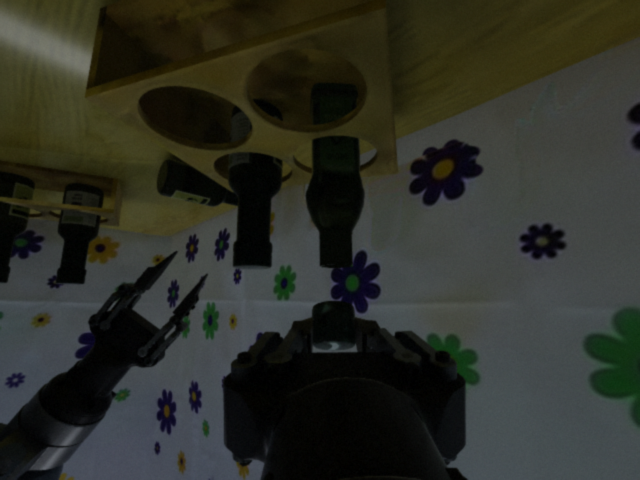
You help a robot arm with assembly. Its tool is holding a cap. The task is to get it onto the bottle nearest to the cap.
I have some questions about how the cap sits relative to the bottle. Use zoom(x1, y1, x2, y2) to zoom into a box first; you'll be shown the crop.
zoom(230, 260, 370, 400)
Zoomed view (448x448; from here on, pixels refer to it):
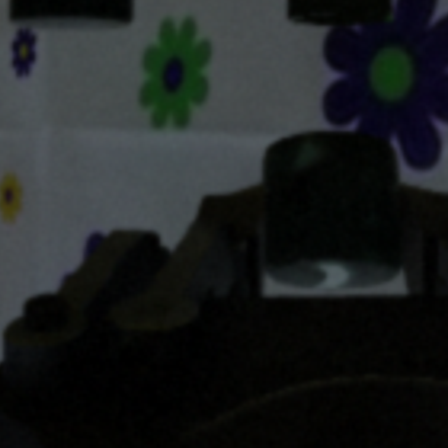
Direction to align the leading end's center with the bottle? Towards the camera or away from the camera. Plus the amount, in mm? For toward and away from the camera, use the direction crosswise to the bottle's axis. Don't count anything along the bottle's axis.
Can't tell exactly from this view: somewhere between 20 mm towards and 7 mm away. I'd look again from closer, or from another side.
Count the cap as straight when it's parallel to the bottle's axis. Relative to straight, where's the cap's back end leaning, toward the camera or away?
It's leaning toward the camera.
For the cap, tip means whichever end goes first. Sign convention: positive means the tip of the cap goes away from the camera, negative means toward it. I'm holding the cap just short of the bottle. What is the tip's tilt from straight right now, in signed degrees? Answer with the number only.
20
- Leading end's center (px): (330, 149)
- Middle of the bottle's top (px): (341, 19)
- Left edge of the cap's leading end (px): (264, 151)
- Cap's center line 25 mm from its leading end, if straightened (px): (332, 261)
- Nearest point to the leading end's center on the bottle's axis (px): (344, 150)
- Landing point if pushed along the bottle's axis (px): (327, 21)
